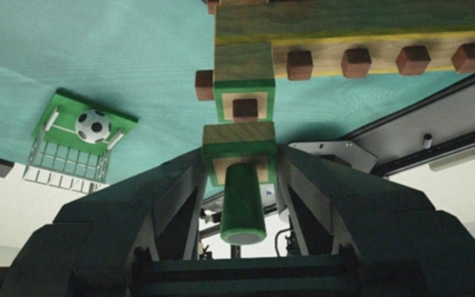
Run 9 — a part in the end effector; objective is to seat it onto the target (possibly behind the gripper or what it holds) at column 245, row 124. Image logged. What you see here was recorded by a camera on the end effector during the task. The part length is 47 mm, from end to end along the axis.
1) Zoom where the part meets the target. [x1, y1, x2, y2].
[140, 70, 350, 280]
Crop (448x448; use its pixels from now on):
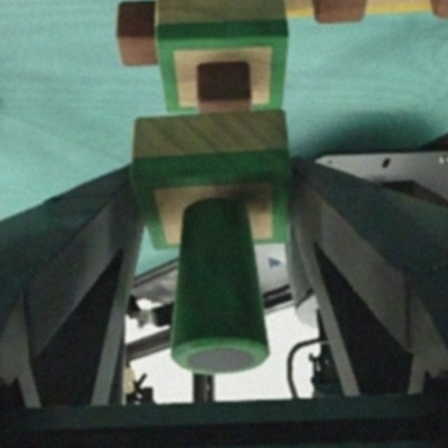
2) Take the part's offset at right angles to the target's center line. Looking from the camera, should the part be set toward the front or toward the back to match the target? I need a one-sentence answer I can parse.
It should be set toward the back.
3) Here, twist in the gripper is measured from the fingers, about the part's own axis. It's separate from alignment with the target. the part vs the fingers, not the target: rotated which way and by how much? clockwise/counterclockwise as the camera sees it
counterclockwise, 2°
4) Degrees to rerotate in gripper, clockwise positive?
+2°
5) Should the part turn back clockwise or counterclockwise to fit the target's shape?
clockwise
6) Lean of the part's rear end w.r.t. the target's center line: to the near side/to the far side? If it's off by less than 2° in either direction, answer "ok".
near side
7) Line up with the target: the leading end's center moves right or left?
right
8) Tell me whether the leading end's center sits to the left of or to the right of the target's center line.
left
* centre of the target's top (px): x=224, y=115
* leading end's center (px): x=214, y=153
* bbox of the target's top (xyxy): [197, 99, 251, 130]
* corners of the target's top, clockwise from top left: x=197, y=101, x=251, y=99, x=250, y=128, x=200, y=130
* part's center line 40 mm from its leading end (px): x=219, y=324
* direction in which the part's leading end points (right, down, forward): [-0.02, -0.84, 0.55]
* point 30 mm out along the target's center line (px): x=229, y=227
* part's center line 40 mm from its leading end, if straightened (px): x=219, y=328
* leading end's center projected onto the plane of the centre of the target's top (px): x=212, y=93
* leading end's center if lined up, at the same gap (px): x=227, y=173
